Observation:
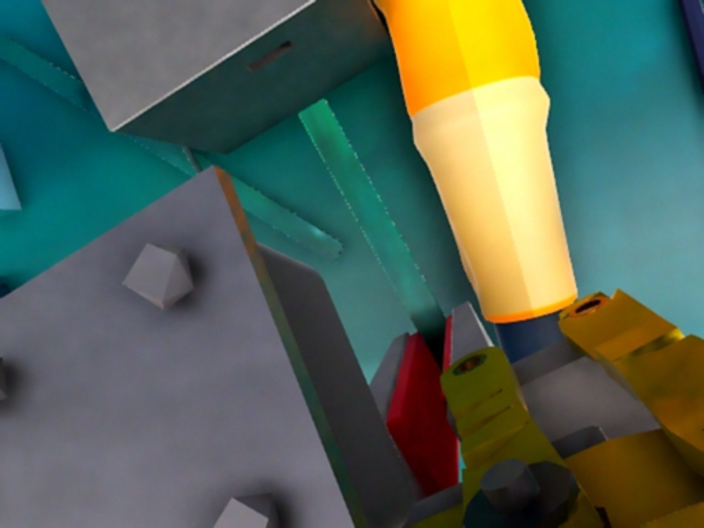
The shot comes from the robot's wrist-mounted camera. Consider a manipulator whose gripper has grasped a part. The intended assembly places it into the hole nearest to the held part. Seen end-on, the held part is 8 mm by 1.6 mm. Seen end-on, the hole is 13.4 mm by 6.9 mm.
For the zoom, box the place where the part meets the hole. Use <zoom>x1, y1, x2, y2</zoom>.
<zoom>180, 0, 430, 250</zoom>
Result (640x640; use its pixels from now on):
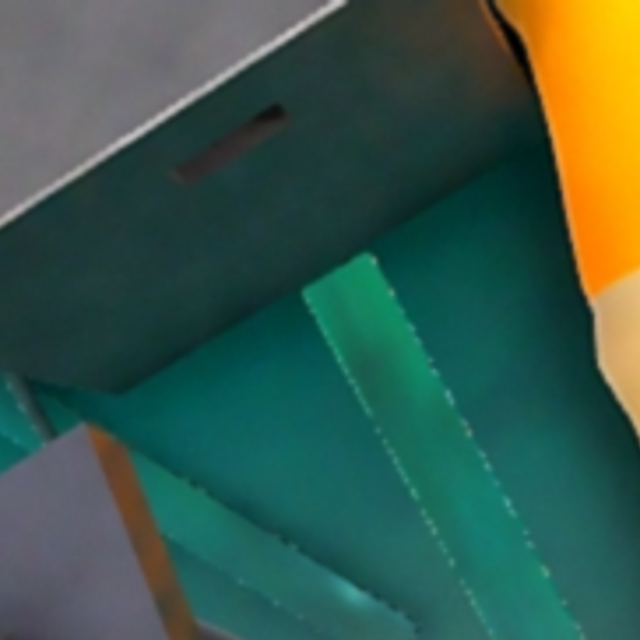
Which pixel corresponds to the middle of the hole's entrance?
(231, 146)
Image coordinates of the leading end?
(335, 271)
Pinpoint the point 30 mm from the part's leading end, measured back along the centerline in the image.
(477, 528)
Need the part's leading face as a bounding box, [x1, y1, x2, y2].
[300, 249, 371, 293]
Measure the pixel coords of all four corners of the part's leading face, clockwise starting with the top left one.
(300, 290), (368, 249), (371, 253), (303, 293)
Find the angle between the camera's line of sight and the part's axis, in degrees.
75°
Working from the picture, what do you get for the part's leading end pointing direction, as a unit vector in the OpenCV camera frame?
[-0.48, -0.88, 0.02]
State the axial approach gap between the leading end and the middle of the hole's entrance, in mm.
16 mm
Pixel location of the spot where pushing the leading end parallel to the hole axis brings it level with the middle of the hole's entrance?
(264, 136)
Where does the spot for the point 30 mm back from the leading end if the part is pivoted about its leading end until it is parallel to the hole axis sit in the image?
(473, 530)
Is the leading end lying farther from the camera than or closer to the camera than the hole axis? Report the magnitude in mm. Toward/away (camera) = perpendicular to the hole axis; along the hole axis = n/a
farther, 2 mm
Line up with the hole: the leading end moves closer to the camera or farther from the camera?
closer
